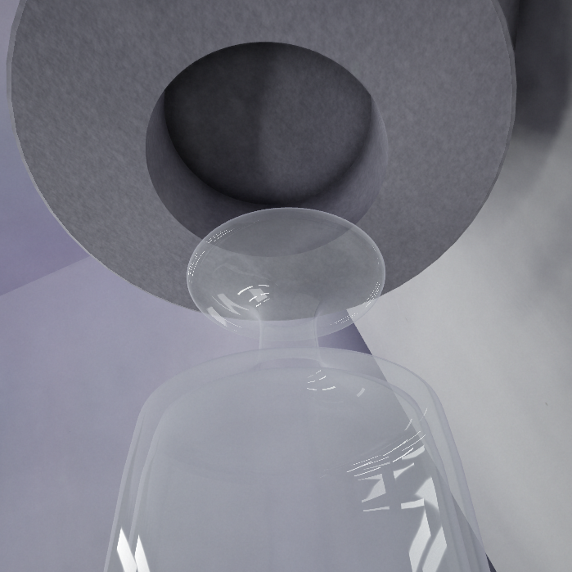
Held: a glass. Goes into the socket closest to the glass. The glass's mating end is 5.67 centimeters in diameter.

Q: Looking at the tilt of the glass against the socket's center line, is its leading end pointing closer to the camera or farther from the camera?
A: closer
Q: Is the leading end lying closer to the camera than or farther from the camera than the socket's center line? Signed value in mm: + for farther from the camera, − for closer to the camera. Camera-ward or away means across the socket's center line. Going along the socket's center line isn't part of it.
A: 32.2
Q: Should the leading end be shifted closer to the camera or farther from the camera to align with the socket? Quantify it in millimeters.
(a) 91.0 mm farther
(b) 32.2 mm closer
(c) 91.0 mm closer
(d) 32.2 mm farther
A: b
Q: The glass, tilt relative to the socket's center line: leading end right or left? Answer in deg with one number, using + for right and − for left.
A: -0.1
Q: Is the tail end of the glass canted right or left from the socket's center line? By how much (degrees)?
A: 0.1° right
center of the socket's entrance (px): (268, 168)
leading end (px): (286, 277)
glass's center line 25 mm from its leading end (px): (288, 351)
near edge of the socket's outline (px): (264, 41)
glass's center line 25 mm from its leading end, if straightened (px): (288, 346)
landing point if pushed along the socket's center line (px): (286, 260)
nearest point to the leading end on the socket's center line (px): (268, 184)
